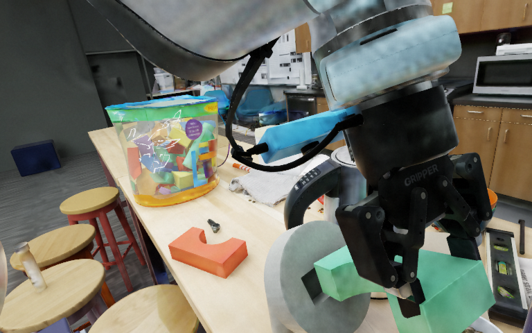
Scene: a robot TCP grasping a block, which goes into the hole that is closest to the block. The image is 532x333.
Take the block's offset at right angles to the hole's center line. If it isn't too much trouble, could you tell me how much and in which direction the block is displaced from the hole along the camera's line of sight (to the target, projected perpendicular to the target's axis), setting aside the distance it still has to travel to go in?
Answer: 13.7 mm away from the camera
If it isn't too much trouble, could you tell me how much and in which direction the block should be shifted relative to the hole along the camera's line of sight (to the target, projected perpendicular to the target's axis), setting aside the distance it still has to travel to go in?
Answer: 13.7 mm toward the camera
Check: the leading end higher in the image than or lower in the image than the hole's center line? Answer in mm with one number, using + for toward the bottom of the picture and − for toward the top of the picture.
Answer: -11.9
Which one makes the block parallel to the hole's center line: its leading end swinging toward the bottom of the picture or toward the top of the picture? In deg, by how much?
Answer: 15° down
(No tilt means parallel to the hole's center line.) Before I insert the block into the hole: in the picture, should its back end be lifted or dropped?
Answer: Lifted
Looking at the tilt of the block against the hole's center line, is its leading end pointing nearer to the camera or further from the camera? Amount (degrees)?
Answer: 6° further
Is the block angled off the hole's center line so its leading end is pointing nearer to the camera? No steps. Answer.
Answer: no
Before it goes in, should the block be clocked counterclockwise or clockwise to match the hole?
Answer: counterclockwise
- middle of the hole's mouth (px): (328, 275)
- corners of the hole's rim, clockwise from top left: (300, 277), (340, 247), (354, 274), (315, 308)
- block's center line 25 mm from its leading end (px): (354, 268)
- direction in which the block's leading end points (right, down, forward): [-0.37, 0.12, 0.92]
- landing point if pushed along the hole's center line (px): (335, 264)
